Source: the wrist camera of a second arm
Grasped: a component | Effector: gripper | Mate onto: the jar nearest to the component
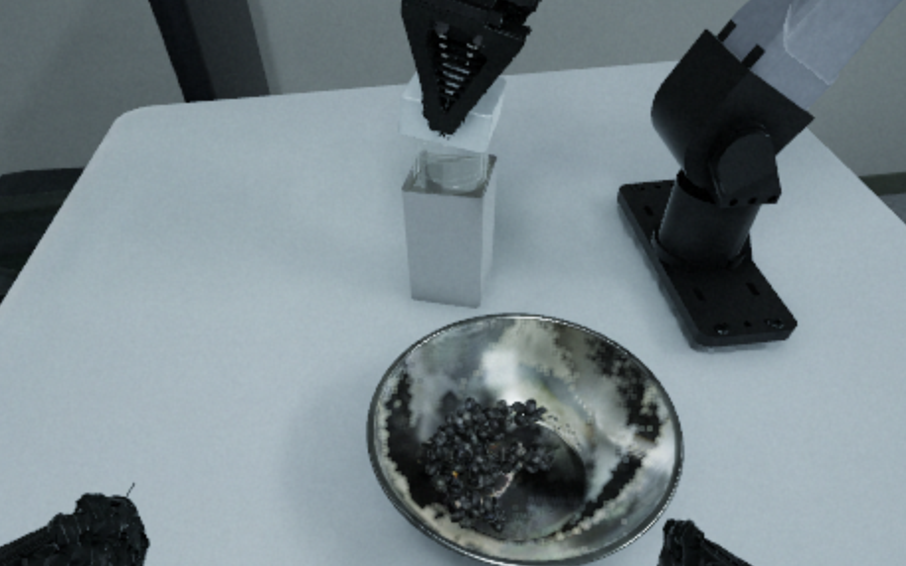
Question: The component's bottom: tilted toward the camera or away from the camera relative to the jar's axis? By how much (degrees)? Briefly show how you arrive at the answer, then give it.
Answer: If it were straight, the component would be seen about 64° from end-on
It's seen about 64° from end-on
Its top leans 64 - 64 = 0°
So: 0°
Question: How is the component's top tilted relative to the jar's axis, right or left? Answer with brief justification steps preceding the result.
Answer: Bottom at [450, 123]
20 mm back along its center line: [454, 93]
If it were straight, that would be at [449, 92]
The difference has a component of 5.0 px right
At about 1.54 px/mm, that's 5.0 / 1.54 = 3.2 mm
Its top leans asin(3.2 / 20) = 9° that way, so its bottom points left
So: Right
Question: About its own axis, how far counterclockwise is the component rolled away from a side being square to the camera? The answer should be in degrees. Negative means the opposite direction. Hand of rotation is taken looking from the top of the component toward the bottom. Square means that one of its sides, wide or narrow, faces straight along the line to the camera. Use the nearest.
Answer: -9
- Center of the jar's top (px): [449, 144]
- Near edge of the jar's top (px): [450, 164]
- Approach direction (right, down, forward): [0.06, 0.64, 0.76]
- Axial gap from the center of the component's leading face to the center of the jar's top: 13.5 mm
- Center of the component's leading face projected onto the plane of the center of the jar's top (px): [450, 142]
